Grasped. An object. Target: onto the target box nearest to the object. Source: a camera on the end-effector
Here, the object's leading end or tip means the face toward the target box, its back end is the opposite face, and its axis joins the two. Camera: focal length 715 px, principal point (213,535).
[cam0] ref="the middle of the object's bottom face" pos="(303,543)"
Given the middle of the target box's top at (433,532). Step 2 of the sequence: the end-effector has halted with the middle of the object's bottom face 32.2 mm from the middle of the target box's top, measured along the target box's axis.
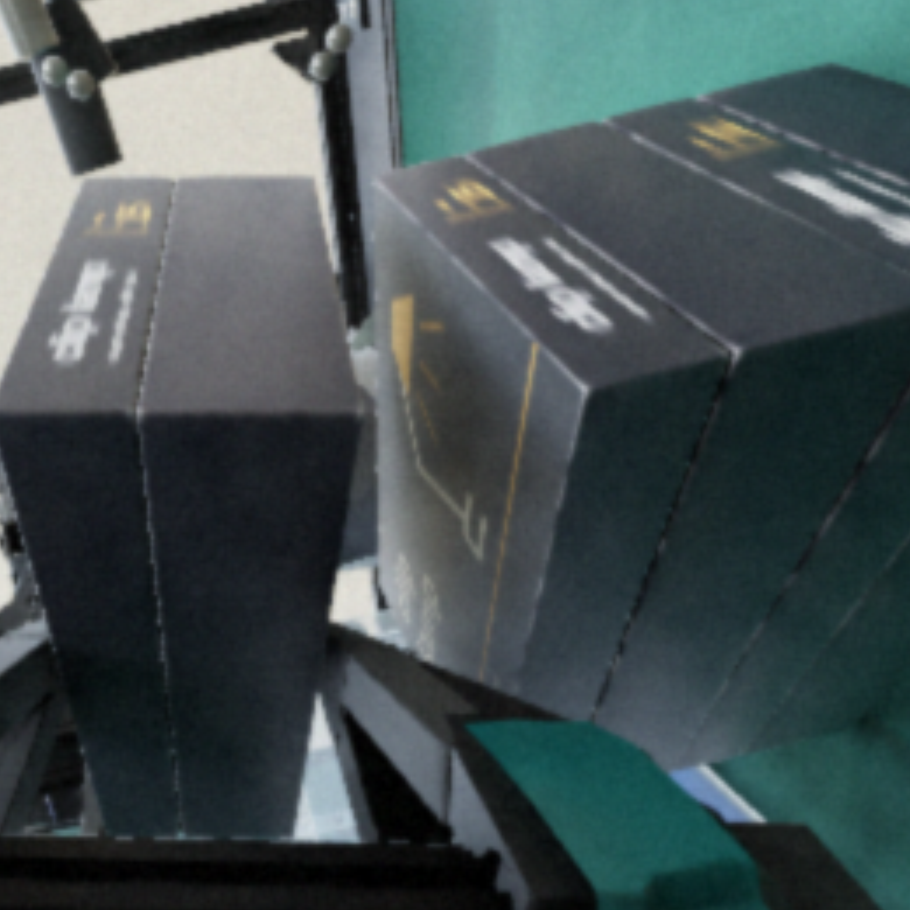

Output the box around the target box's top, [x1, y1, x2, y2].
[371, 174, 582, 824]
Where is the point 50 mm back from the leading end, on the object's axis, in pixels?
(101,542)
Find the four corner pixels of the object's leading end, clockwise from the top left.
(314,175), (365,412), (294,840), (280,592)
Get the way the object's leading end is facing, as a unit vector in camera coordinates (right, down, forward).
[1.00, 0.01, -0.03]
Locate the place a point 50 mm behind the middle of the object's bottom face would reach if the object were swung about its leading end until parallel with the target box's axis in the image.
(106,591)
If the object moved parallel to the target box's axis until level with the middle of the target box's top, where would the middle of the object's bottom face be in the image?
(430,512)
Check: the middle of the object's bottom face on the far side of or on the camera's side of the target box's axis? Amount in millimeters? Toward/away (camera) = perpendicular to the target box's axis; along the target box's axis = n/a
Can't tell exactly from this view: probably between 4 mm to the camera's side and 9 mm to the far side. A closer look or another angle would help.
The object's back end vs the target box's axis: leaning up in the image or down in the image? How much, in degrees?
up, 14°
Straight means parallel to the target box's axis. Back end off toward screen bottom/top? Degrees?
Toward screen top, 14°
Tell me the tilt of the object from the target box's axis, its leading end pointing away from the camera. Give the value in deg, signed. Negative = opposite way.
0
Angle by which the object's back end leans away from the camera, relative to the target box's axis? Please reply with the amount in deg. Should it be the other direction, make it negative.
0
